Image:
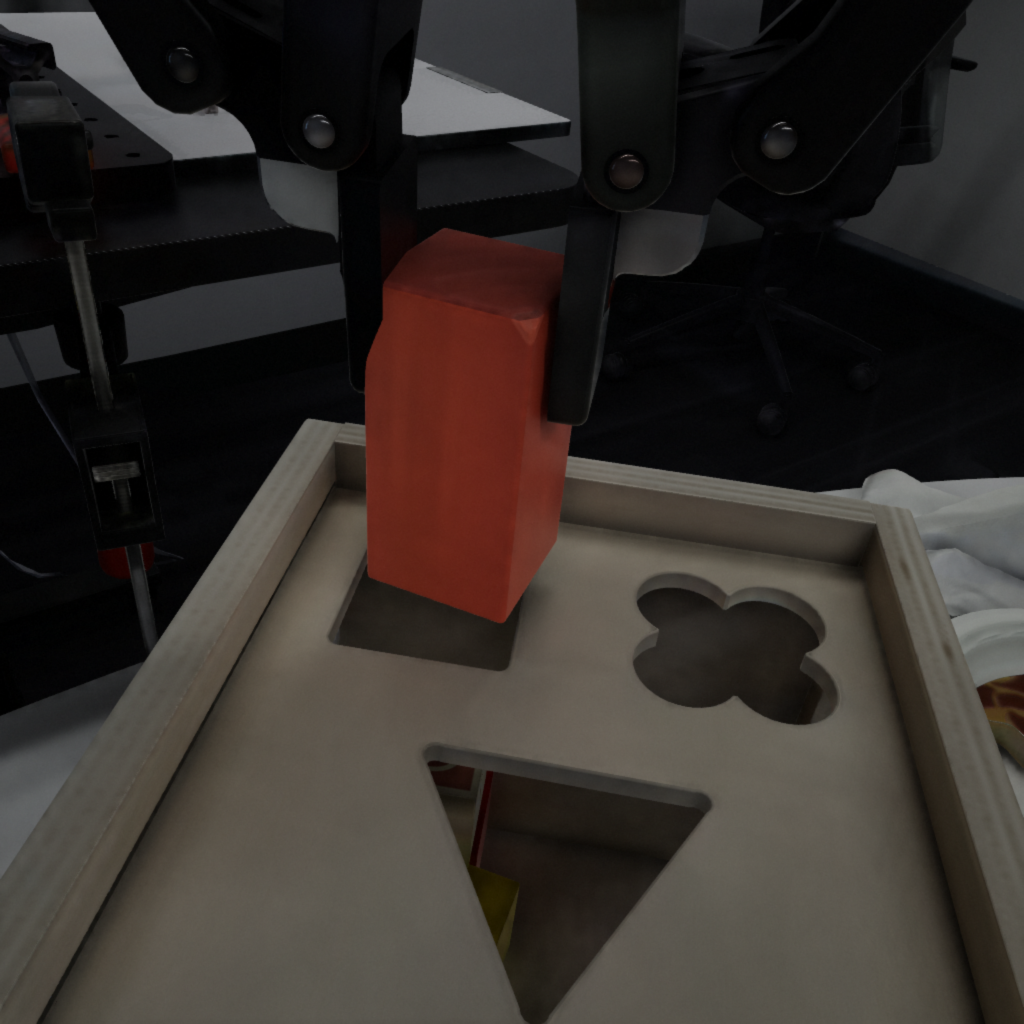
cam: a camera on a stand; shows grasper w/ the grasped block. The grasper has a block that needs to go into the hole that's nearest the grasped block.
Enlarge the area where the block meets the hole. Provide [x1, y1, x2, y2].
[160, 150, 790, 780]
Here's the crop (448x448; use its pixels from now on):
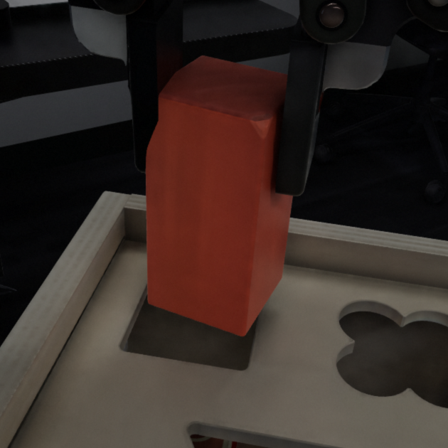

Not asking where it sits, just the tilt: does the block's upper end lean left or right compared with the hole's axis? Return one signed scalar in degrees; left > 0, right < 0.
0.9

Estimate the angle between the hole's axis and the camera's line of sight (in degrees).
48.9

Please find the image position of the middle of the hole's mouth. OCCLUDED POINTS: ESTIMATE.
[195, 317]

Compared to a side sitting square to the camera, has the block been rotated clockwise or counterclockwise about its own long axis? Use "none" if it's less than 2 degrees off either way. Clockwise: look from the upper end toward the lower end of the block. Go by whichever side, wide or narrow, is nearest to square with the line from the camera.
clockwise

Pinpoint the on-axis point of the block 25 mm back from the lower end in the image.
[221, 215]

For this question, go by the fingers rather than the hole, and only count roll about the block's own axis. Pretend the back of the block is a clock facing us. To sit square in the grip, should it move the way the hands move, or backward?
It should move backward, 13.0°.

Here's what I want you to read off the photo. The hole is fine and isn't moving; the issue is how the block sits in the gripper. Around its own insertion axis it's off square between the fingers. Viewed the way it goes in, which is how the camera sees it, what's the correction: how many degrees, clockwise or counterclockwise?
13.0 degrees counterclockwise

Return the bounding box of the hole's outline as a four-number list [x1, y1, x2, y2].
[117, 272, 263, 371]

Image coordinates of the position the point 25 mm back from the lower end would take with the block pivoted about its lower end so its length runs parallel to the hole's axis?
[223, 215]

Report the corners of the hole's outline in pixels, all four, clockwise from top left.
[152, 272], [263, 290], [247, 371], [117, 349]

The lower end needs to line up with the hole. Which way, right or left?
left

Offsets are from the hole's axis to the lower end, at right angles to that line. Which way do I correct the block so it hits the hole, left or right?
left

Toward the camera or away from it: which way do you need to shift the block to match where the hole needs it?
Toward

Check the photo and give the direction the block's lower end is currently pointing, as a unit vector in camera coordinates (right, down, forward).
[-0.07, 0.81, 0.58]

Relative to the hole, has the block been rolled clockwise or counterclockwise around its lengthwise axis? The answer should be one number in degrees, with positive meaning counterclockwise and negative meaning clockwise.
-14.4

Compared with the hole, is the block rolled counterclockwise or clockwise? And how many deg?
14.4 degrees clockwise

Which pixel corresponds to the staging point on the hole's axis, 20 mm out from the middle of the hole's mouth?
[198, 261]

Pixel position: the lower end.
[217, 291]

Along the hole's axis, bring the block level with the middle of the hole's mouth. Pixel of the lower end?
[215, 315]
